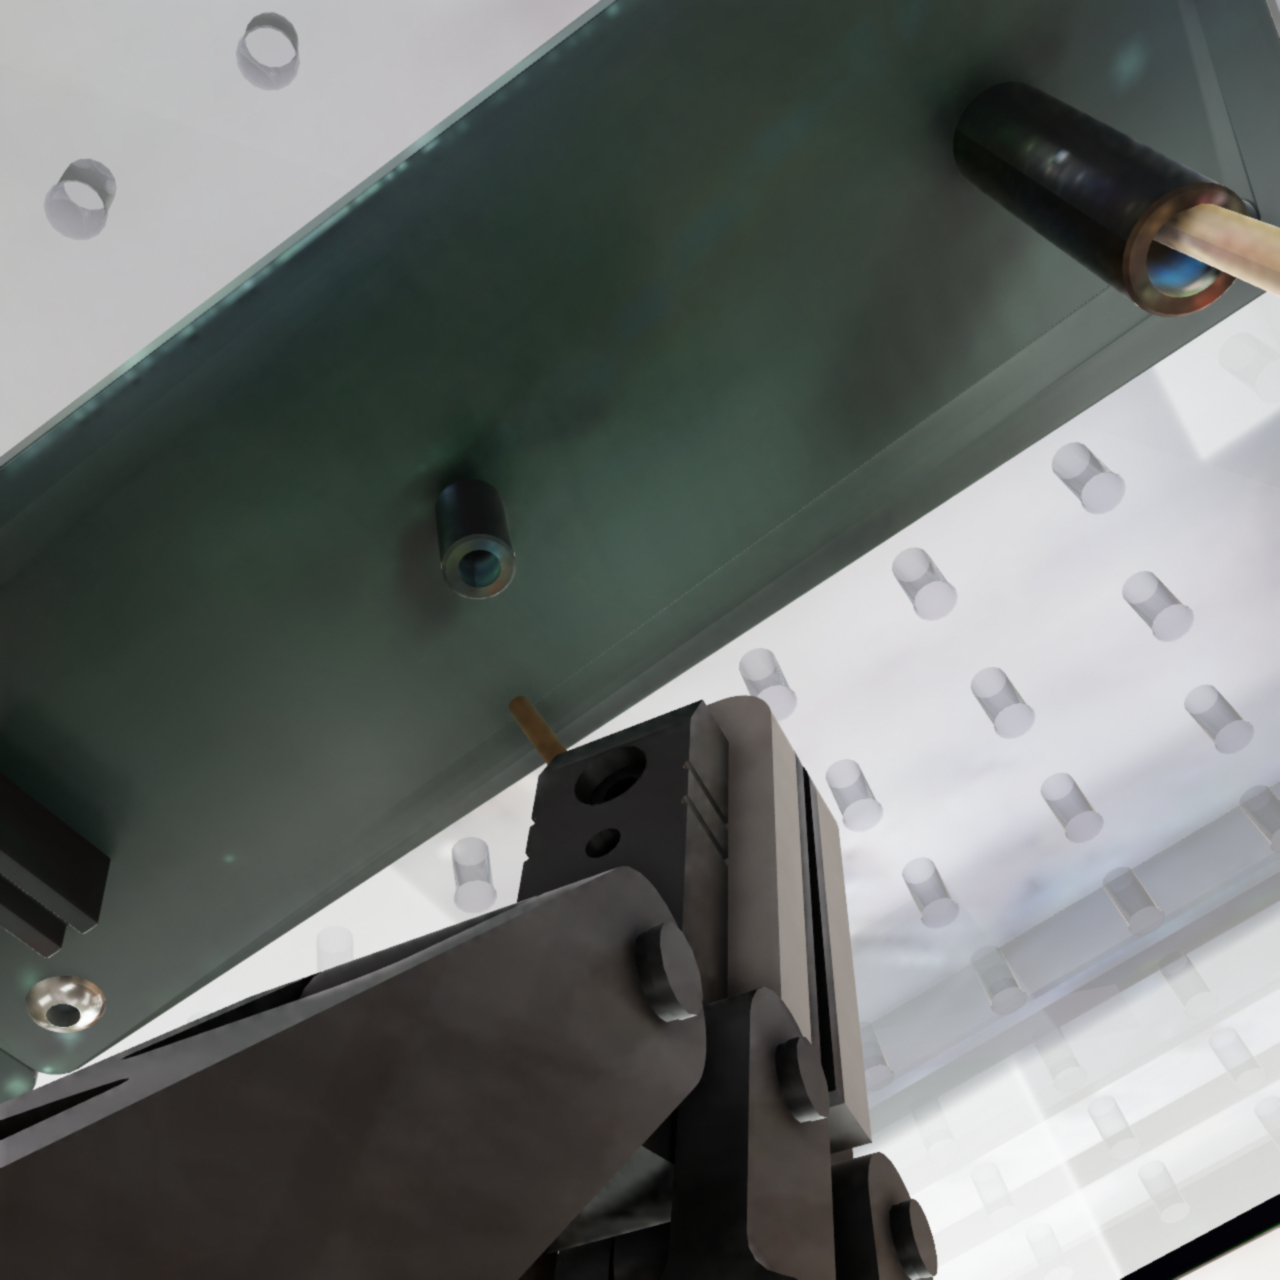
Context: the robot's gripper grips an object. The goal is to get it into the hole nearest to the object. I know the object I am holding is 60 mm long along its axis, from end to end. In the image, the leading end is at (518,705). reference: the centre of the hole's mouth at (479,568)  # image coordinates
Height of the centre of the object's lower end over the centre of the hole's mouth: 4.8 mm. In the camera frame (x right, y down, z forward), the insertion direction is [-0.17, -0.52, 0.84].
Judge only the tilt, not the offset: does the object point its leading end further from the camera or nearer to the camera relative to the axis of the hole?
further

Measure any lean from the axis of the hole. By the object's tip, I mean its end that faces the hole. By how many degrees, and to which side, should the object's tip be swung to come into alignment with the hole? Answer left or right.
12 degrees, right

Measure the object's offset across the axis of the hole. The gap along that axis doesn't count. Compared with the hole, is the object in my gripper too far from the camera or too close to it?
It's too far from the camera.

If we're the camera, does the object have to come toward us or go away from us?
toward us
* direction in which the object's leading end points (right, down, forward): [-0.36, -0.35, 0.86]
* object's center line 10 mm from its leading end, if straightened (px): (528,759)
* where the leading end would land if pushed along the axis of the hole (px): (514,681)
